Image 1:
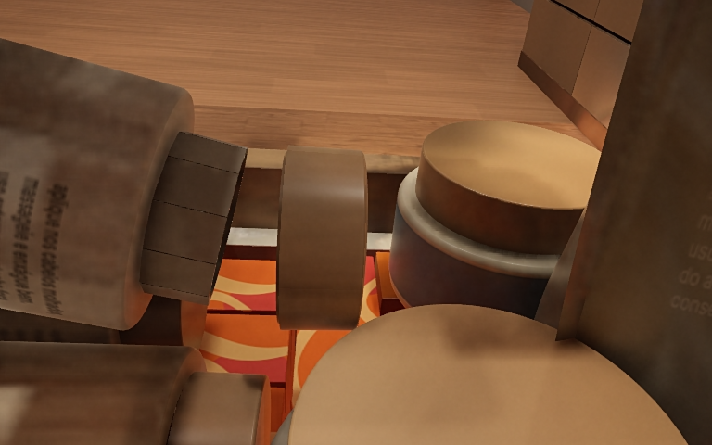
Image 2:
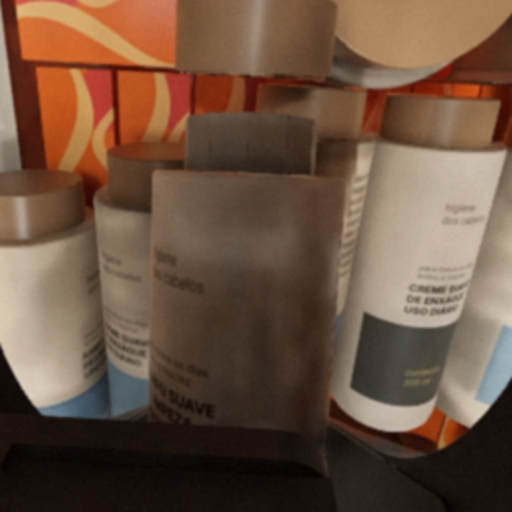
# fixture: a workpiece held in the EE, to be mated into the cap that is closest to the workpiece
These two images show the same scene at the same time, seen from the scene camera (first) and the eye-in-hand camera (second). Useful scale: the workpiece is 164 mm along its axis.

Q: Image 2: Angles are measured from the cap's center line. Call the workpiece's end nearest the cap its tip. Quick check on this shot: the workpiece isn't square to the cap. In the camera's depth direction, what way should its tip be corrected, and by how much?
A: Toward the camera, 12°
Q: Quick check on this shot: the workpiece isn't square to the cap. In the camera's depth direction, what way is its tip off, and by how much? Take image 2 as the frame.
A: Away from the camera, 12°
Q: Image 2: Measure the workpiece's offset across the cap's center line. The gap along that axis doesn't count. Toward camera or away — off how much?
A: 2.9 mm toward the camera.
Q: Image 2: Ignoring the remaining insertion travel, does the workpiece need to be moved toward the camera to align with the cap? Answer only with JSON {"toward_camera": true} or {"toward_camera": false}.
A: {"toward_camera": false}
